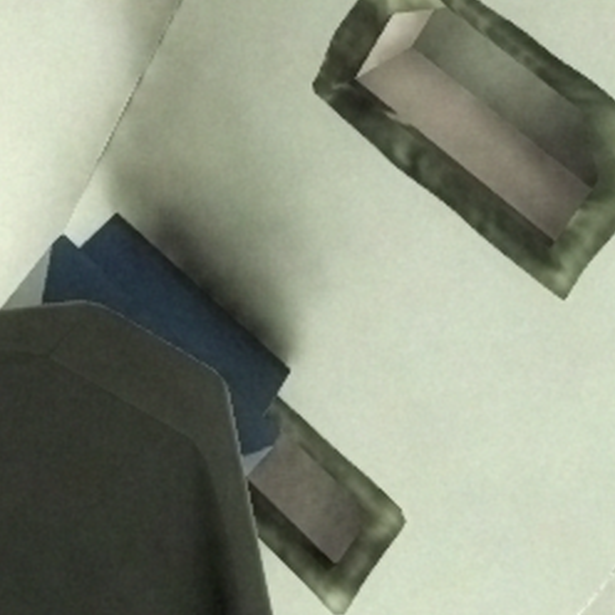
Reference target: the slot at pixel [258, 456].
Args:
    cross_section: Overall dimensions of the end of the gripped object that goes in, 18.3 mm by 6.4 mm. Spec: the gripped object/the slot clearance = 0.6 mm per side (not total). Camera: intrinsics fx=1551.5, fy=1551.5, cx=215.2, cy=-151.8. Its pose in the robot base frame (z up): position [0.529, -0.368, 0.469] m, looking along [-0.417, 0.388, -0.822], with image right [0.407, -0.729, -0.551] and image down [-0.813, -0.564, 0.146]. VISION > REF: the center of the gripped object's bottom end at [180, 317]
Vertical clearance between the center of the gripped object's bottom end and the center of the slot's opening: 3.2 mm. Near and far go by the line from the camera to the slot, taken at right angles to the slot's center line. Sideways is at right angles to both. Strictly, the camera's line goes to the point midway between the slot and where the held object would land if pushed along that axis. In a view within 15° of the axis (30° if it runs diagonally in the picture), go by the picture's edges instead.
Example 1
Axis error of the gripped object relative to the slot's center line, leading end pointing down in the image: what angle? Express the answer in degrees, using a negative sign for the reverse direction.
-9.2

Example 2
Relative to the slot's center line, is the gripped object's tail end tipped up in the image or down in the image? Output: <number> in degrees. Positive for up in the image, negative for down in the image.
-9.2

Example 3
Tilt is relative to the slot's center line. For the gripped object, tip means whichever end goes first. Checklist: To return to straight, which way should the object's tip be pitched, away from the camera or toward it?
The tip should be pitched 12.4° toward the camera.

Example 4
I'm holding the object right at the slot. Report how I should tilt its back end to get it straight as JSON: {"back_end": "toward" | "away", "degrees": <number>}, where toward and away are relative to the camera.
{"back_end": "away", "degrees": 12.4}

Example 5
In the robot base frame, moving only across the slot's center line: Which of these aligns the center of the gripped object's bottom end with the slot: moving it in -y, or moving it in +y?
-y

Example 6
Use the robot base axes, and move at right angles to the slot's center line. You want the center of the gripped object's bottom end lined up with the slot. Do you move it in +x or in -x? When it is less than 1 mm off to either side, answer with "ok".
-x

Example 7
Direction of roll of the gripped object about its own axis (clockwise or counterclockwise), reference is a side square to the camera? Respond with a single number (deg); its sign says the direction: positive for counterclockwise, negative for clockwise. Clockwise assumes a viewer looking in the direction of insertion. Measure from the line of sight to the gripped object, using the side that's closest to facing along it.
-1.2

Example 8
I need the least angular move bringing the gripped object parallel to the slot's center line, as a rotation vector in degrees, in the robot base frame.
[-12, -9, 0]

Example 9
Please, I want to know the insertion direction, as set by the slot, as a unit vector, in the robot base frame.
[0.00, 0.00, -1.00]

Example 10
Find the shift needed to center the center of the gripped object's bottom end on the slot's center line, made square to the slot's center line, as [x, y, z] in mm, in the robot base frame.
[-7.6, -10.5, 0.0]

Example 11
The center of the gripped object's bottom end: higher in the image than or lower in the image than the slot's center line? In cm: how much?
Higher, 1.2 cm

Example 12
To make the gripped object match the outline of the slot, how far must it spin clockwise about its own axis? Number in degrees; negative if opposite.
-7.2

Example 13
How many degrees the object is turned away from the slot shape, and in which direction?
7.2° clockwise
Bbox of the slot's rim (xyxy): [154, 341, 372, 575]
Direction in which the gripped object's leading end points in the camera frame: [0.31, -0.13, 0.94]
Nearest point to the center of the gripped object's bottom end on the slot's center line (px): [237, 475]
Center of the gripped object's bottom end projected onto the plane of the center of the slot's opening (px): [202, 301]
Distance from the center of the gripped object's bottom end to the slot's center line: 1.3 cm
